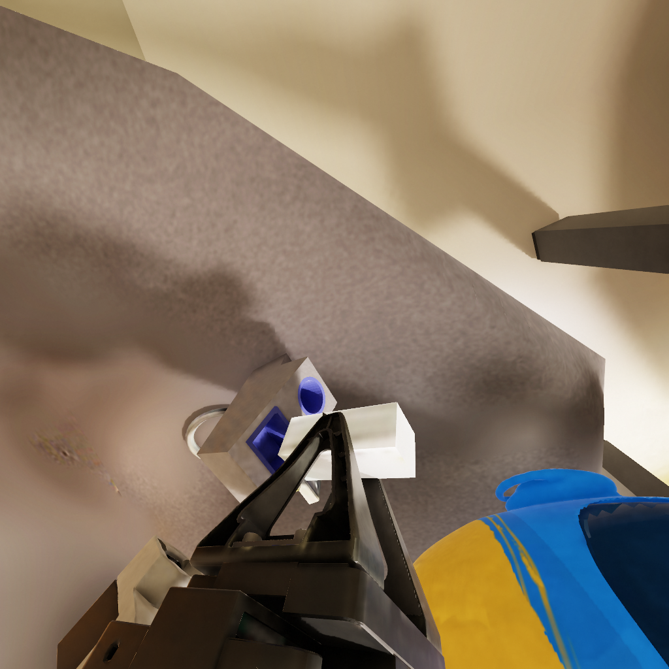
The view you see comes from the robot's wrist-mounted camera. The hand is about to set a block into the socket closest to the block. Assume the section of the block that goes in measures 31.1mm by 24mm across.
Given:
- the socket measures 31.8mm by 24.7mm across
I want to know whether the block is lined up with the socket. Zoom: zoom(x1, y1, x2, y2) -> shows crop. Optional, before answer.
zoom(180, 310, 450, 580)
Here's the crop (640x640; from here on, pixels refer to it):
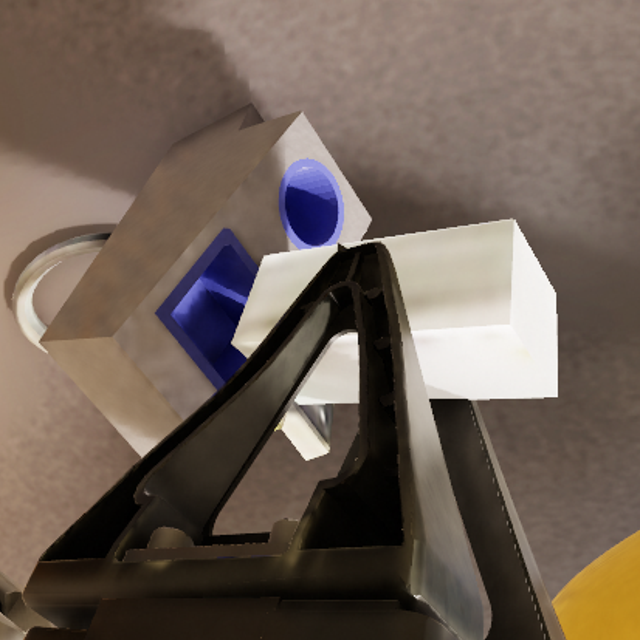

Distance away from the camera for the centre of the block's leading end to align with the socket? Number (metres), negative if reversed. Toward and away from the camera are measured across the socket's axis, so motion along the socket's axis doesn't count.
-0.0047

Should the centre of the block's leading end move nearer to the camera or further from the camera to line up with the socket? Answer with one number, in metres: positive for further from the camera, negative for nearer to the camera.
-0.0047

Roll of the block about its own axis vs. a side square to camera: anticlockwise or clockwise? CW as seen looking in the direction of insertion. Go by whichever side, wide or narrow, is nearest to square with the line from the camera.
Clockwise

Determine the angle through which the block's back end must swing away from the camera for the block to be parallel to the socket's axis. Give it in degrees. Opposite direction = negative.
-9

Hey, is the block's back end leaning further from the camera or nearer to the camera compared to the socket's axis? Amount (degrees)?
Further, 9°

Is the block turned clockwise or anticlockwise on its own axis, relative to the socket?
Anticlockwise

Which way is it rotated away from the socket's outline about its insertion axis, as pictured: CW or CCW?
CCW

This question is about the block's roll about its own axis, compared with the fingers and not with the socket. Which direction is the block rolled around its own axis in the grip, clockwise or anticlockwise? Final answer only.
Anticlockwise
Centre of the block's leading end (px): (282, 327)
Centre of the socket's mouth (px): (235, 320)
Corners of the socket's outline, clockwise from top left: (228, 240), (290, 325), (243, 405), (170, 314)
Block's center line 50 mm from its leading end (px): (466, 317)
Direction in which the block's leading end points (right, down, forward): [-0.87, 0.23, 0.44]
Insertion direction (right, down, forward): [-0.78, 0.28, 0.56]
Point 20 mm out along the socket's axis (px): (290, 315)

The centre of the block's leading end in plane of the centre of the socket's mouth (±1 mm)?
No
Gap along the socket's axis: 0.0123 m
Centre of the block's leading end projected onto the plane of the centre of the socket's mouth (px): (249, 329)
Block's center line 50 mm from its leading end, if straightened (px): (450, 316)
